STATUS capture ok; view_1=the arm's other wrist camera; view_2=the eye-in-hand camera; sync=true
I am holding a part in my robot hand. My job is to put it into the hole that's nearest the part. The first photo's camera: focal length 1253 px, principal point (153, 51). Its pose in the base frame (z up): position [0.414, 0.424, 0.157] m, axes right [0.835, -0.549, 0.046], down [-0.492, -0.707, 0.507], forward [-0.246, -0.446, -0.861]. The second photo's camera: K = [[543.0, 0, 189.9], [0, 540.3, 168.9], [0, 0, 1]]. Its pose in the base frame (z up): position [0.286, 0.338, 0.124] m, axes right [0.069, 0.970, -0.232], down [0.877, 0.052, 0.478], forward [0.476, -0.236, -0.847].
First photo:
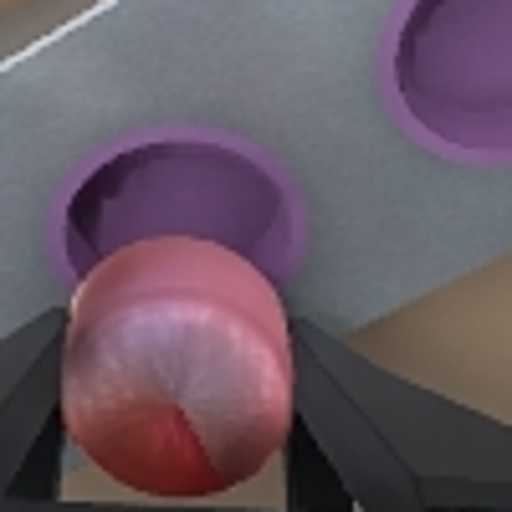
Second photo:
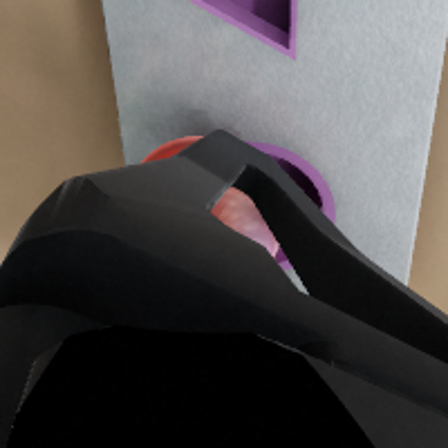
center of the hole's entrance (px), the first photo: (177, 235)
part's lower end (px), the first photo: (177, 337)
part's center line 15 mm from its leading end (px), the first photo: (176, 395)
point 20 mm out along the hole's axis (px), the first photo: (187, 332)
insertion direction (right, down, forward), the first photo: [-0.05, -0.51, 0.86]
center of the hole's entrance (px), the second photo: (252, 211)
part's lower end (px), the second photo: (200, 196)
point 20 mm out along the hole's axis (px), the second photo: (240, 262)
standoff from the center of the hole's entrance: 6.9 mm
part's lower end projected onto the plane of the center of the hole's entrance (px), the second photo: (206, 181)
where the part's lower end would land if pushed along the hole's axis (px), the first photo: (174, 305)
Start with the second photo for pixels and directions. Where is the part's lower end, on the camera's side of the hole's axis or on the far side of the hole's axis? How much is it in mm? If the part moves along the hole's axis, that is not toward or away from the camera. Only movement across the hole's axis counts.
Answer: camera's side, 4.1 mm
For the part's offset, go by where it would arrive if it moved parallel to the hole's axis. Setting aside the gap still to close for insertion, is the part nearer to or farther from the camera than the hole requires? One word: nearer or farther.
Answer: nearer
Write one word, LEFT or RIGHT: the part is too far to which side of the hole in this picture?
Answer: LEFT
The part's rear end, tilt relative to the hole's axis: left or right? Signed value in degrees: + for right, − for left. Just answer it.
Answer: 13.7
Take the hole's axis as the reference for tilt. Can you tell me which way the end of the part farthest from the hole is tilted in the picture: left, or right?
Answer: Right
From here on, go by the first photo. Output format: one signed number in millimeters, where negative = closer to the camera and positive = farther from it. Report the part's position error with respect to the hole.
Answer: 13.4
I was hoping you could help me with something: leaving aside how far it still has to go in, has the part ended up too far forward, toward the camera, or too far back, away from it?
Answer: back
